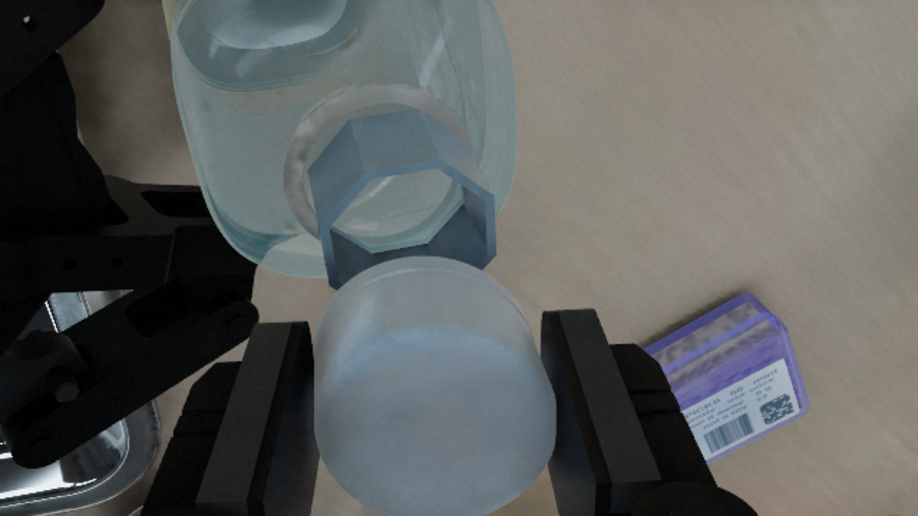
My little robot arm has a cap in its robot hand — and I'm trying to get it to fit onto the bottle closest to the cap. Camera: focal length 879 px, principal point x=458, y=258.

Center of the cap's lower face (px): x=423, y=351
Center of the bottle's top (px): x=410, y=242
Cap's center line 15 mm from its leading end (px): x=424, y=413
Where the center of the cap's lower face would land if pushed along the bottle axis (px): x=411, y=315
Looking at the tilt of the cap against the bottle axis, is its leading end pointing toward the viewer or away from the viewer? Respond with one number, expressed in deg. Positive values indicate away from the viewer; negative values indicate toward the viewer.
10
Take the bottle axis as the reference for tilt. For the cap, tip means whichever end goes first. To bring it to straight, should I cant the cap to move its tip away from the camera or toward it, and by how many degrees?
Tip toward the camera, 10°
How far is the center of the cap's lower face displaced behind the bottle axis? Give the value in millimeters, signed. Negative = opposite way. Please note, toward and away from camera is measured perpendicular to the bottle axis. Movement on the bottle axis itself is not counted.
13.3
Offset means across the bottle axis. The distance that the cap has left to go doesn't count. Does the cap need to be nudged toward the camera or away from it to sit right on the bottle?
Toward it
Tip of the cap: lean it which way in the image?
Left
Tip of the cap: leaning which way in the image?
Right
